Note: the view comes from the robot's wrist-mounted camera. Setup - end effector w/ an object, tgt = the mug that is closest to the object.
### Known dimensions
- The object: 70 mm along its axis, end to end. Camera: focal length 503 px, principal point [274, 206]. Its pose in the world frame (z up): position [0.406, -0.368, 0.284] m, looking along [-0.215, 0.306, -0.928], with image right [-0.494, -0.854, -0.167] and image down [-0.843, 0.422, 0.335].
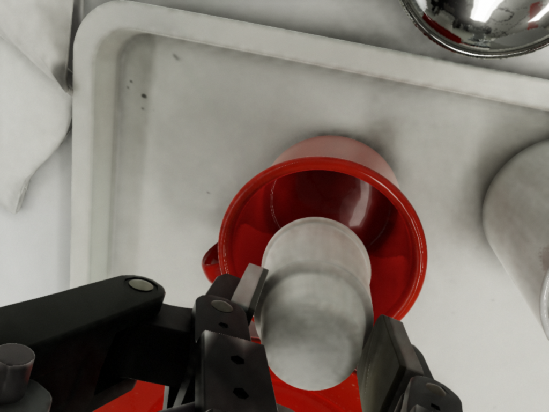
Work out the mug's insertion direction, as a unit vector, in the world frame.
[0.00, 0.00, -1.00]
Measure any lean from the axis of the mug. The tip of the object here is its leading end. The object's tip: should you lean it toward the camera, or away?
toward
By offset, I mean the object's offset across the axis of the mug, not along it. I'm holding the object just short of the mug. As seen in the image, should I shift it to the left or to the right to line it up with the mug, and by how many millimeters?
To the right, 0.7 mm
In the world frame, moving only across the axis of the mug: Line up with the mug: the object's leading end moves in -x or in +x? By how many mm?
-x, 0.7 mm
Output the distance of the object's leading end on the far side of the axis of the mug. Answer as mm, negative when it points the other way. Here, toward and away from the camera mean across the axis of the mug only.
-0.3
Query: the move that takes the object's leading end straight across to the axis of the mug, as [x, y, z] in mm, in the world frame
[-0.7, -0.3, 0.0]
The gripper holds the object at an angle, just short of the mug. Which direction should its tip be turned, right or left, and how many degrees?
Right, 2 degrees
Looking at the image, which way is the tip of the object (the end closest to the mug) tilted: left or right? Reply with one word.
left
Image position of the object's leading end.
[315, 269]
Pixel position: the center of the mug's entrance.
[319, 260]
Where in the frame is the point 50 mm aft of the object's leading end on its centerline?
[312, 320]
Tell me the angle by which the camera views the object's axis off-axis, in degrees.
19 degrees
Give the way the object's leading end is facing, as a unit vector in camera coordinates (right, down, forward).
[0.10, -0.20, 0.97]
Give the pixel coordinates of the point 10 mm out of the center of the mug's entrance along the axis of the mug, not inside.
[317, 270]
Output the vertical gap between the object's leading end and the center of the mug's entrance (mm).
9.9 mm
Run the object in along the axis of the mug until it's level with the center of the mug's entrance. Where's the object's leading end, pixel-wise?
[317, 259]
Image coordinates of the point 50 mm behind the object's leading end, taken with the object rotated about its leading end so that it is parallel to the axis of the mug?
[301, 339]
